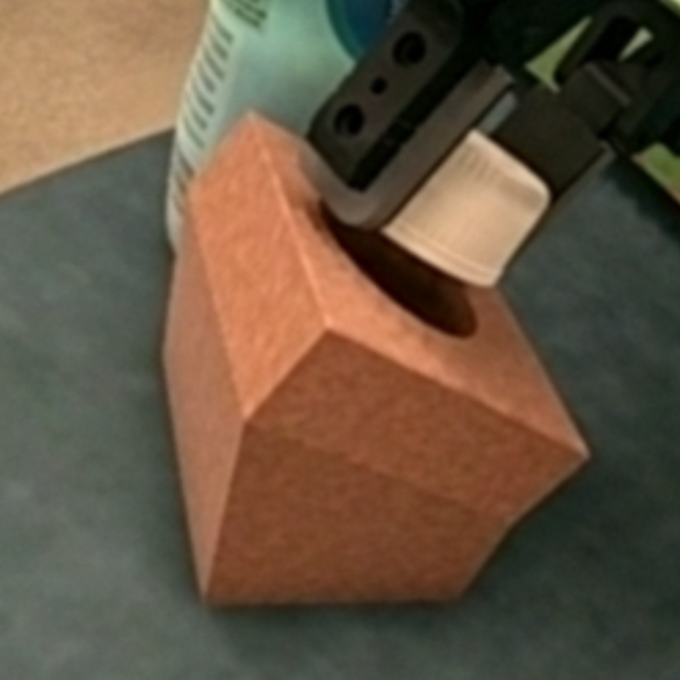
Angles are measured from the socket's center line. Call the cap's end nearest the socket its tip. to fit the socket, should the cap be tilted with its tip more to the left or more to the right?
left
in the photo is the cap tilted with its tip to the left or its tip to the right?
right
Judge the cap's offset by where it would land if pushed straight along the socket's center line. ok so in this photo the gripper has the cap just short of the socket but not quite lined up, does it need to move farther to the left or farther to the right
farther to the right
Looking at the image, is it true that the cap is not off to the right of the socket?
Yes
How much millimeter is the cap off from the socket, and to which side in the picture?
3.7 mm to the left
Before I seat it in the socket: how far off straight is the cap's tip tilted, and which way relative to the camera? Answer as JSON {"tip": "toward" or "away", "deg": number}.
{"tip": "toward", "deg": 5.0}
